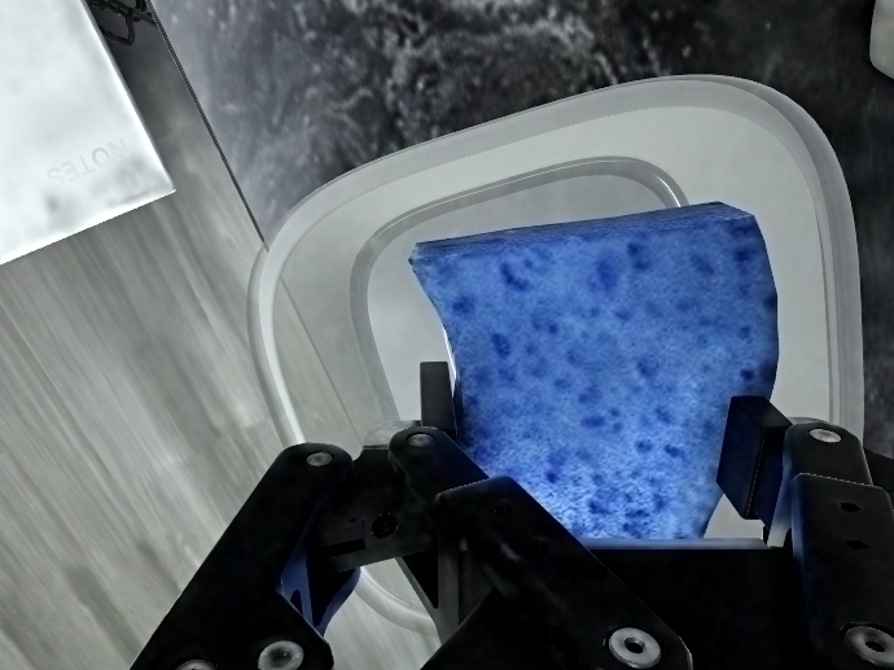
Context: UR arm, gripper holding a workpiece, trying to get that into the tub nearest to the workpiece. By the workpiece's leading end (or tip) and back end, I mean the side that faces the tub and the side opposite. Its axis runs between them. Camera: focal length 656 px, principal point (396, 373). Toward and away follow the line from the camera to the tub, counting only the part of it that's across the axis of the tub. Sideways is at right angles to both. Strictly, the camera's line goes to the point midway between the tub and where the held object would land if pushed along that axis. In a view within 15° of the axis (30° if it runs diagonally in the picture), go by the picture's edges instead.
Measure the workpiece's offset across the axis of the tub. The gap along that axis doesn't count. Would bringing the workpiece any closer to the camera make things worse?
Yes
